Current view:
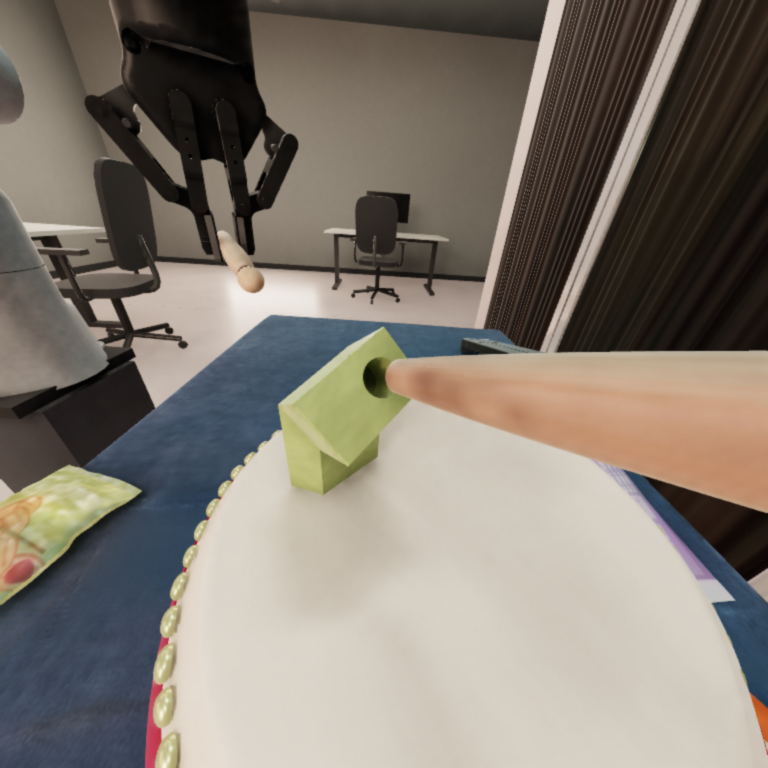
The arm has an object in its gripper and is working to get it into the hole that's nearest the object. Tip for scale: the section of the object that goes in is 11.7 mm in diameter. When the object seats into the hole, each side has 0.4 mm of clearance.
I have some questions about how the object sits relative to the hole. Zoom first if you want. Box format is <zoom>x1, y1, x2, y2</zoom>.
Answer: <zoom>330, 230, 560, 460</zoom>
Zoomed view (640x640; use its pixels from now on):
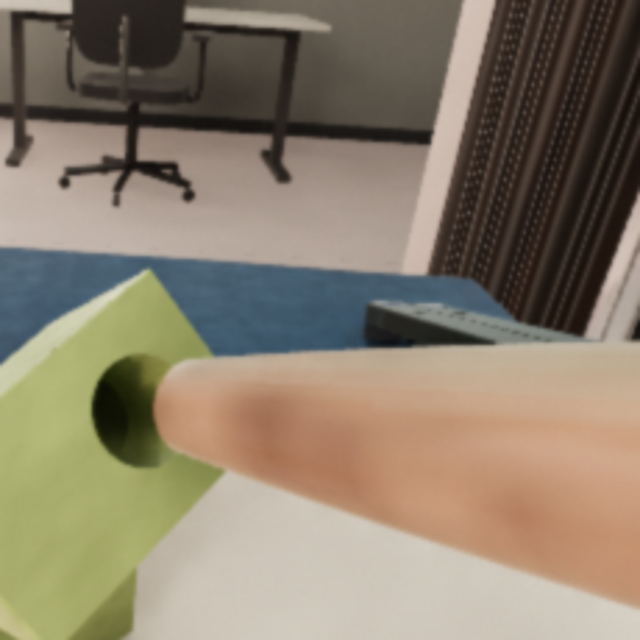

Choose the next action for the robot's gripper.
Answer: Tilt the object's back end 11° toward the top of the picture and 6° nearer to the camera, pivoting on its leading end. Then guide it straight in.
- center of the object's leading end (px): (184, 405)
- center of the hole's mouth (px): (144, 411)
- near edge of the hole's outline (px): (92, 420)
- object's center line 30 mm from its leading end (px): (450, 445)
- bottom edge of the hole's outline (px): (155, 467)
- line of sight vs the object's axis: 37°
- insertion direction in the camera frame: [-0.45, 0.07, 0.89]
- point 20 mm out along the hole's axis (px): (248, 391)
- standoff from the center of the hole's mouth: 0.0088 m
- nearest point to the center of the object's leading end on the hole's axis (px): (184, 403)
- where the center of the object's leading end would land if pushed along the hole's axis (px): (144, 413)
